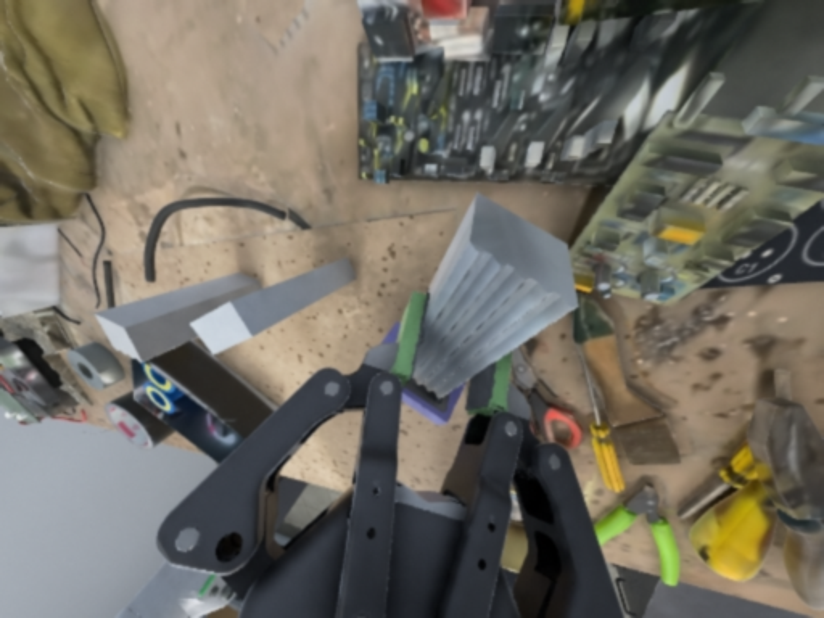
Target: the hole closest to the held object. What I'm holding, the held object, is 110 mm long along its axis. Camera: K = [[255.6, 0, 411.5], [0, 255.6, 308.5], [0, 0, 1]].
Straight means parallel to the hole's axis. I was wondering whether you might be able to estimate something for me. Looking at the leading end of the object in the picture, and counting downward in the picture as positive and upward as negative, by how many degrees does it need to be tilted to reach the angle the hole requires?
-4.8°
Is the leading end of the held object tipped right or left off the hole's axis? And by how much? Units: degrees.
Left, 1.6°
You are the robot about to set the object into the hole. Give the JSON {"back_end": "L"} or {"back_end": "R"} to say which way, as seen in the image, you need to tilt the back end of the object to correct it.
{"back_end": "L"}
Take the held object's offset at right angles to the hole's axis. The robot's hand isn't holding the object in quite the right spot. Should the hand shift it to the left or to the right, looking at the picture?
It should shift it to the right.
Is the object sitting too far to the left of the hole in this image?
Yes
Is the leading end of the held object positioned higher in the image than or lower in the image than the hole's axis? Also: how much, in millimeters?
Higher, 0.1 mm
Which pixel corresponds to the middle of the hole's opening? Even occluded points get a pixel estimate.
[424, 371]
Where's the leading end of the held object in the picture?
[422, 363]
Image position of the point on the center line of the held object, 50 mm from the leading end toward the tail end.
[450, 330]
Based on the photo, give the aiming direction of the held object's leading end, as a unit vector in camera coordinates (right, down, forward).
[-0.25, 0.51, 0.82]
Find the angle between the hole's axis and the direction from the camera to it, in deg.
20.4°
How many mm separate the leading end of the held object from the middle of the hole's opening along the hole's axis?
Unclear from this far: probably 16 to 36 mm. A closer look would settle it.
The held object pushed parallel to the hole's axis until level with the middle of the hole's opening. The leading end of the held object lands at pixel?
[415, 370]
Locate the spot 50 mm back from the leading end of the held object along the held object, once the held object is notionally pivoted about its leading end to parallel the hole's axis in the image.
[448, 337]
